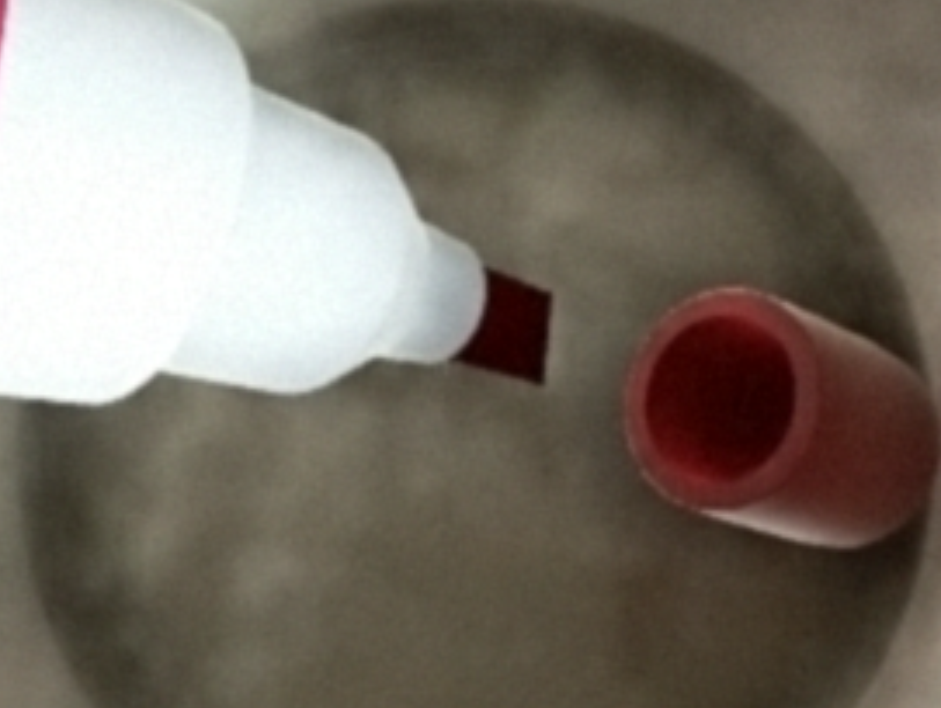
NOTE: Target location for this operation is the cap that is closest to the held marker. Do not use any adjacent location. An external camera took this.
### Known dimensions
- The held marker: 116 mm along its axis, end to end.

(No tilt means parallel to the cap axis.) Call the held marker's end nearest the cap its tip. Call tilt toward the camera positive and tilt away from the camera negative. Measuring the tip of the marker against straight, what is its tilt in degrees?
+2°
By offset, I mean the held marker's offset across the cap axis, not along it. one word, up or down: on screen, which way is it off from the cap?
down
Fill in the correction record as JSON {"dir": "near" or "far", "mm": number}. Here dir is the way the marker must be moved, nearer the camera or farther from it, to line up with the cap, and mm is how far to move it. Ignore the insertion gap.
{"dir": "far", "mm": 2.9}
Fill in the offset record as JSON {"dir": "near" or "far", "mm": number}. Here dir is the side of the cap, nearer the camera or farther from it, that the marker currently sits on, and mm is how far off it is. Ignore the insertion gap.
{"dir": "near", "mm": 2.9}
